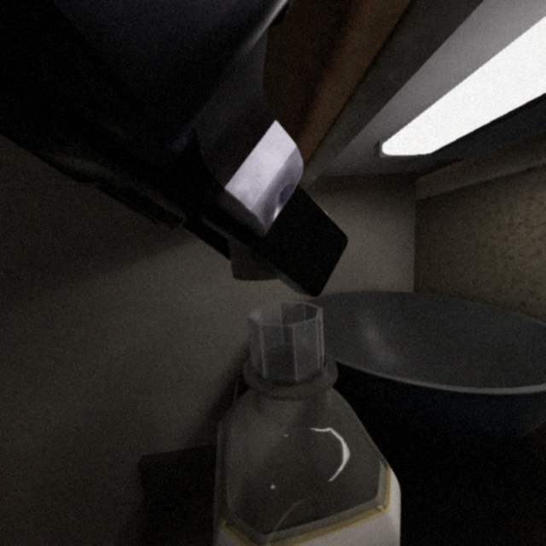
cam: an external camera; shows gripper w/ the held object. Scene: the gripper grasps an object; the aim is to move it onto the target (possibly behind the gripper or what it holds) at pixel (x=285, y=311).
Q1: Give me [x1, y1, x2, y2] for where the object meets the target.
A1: [200, 210, 370, 380]
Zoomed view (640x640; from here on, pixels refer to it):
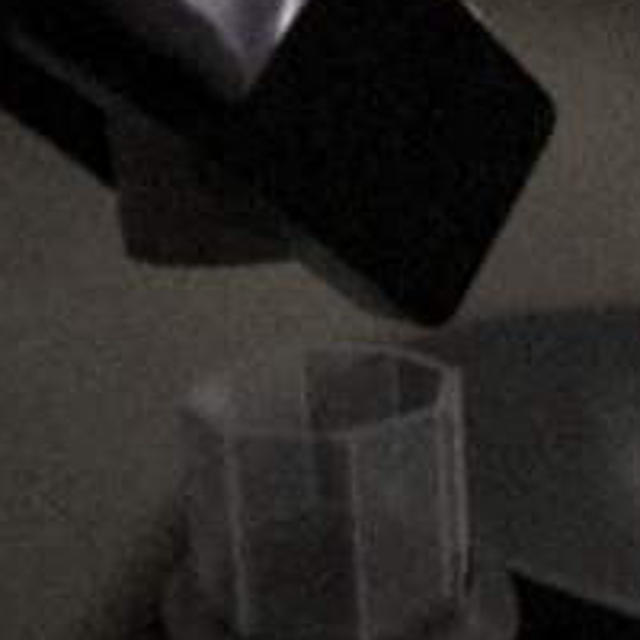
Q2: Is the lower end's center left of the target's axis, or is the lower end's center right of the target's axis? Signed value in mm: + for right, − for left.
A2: -2.4
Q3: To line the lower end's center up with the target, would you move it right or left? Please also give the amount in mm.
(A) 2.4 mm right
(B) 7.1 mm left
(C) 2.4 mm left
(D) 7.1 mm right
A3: A
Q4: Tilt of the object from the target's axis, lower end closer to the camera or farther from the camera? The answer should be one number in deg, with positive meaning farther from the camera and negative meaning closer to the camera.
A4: 5
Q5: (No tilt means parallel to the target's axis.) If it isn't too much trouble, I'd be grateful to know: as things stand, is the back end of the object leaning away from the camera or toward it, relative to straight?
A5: Toward
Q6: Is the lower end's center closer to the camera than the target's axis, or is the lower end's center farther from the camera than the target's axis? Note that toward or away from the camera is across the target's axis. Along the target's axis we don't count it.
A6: farther
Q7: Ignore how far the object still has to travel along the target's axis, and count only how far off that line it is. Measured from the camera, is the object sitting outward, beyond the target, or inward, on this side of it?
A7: Outward
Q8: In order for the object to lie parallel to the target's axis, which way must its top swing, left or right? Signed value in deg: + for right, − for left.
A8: 4
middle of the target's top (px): (321, 383)
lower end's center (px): (285, 222)
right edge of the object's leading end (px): (447, 199)
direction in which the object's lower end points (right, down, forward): [0.15, 0.96, 0.22]
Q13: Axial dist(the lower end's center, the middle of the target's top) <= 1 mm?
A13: no
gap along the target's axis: 14.5 mm
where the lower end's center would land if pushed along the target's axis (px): (295, 366)
